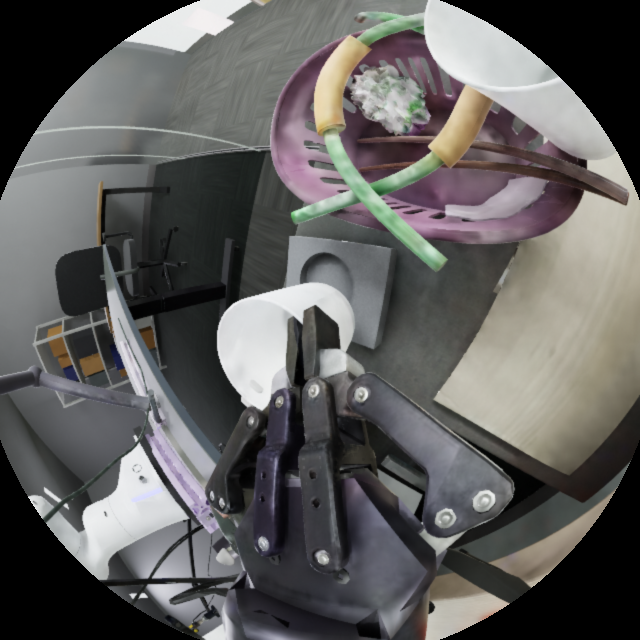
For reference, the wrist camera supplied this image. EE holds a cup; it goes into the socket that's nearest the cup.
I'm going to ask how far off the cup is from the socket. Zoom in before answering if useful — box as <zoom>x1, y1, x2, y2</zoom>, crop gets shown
<zoom>160, 160, 470, 470</zoom>
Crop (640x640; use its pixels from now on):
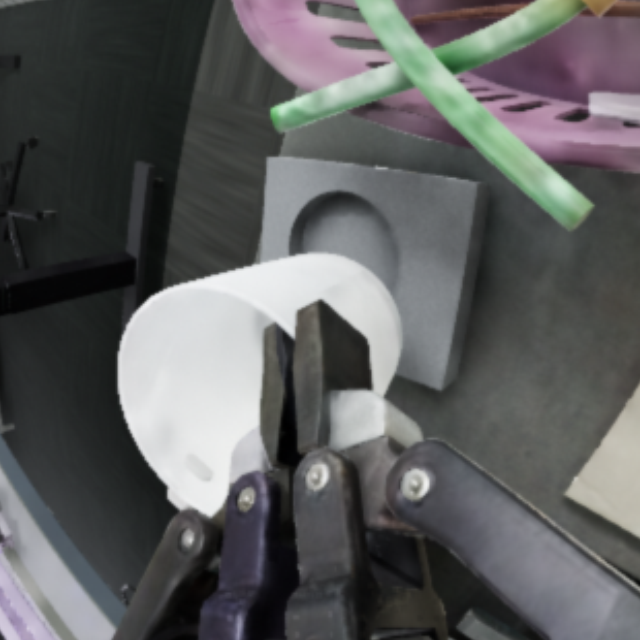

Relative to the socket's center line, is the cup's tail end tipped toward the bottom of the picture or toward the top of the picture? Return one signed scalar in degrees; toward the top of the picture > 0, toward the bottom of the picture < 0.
-5

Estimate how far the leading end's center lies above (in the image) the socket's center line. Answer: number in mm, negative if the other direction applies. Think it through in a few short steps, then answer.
Leading end at (326, 330), socket at (339, 257)
Gap along the axis ≈ 44.5 mm
Pushed straight in, it lands at (380, 307)
Its miss has a component of 60.3 px toward the bottom of the picture
Scale that way ≈ 2.03 px/mm
Offset = 60.3 / 2.03 = 29.7 mm
Final answer: -29.7

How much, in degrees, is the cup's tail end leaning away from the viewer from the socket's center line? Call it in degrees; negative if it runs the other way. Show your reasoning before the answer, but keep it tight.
Leading end at (326, 330)
50 mm back along its center line: (272, 373)
If it were straight, that would be at (240, 366)
The difference has a component of 24.9 px toward the viewer
At about 2.0 px/mm, that's 24.9 / 2.0 = 12.4 mm
Its tail end leans asin(12.4 / 50) = 14° that way, so its leading end points away from the viewer
Final answer: -14

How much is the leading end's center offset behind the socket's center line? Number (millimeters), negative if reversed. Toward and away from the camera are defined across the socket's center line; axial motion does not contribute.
-14.2

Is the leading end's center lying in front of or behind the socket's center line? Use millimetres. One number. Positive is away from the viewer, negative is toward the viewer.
-14.2
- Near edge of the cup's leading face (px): (399, 308)
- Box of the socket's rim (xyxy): [289, 190, 398, 321]
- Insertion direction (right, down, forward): [0.58, -0.25, 0.78]
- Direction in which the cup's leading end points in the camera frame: [0.34, -0.28, 0.90]
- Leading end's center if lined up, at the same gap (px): (281, 270)
